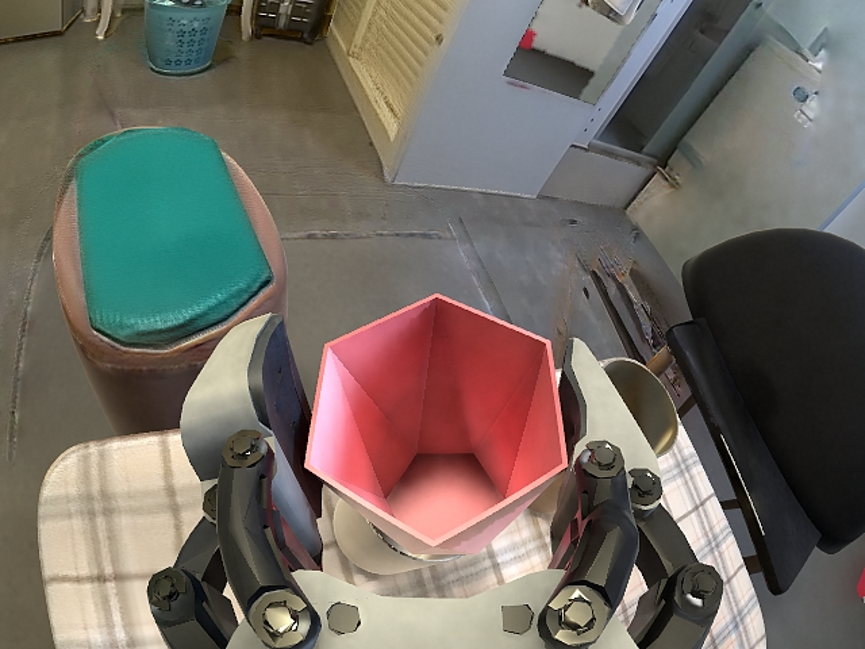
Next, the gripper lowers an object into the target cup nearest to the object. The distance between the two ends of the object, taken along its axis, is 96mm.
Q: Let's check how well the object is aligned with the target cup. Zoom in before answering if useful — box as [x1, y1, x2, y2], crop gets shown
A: [200, 139, 710, 649]
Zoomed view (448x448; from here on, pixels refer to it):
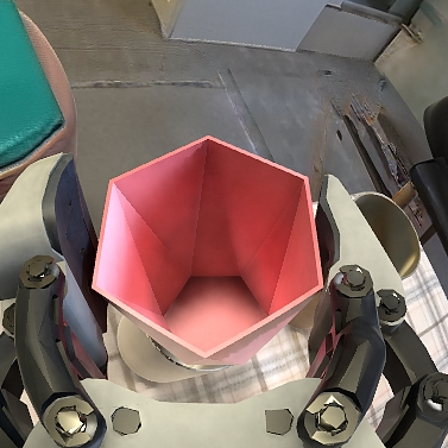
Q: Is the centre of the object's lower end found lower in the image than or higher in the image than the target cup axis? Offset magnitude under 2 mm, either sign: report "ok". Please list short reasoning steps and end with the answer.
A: Leading end at (215, 319), target cup at (203, 307)
Gap along the axis ≈ 18.6 mm
Pushed straight in, it lands at (202, 327)
Its miss has a component of 19.3 px toward the bottom of the picture
Scale that way ≈ 1.72 px/mm
Offset = 19.3 / 1.72 = 11.2 mm
Answer: Lower
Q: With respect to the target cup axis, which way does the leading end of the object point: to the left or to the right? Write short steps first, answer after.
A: Leading end at (215, 319)
50 mm back along its center line: (212, 286)
If it were straight, that would be at (263, 288)
The difference has a component of 46.5 px to the left
At about 2.31 px/mm, that's 46.5 / 2.31 = 20.1 mm
Its rear end leans asin(20.1 / 50) = 24° that way, so its leading end points to the right
Answer: Right
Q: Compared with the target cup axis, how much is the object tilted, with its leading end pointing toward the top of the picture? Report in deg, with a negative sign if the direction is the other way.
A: -1
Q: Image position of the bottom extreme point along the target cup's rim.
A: (203, 370)
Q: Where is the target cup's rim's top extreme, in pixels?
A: (203, 250)
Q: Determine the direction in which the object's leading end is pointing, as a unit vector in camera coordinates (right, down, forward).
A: [0.05, 0.61, 0.79]
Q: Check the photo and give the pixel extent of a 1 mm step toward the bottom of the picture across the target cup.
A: 1.7
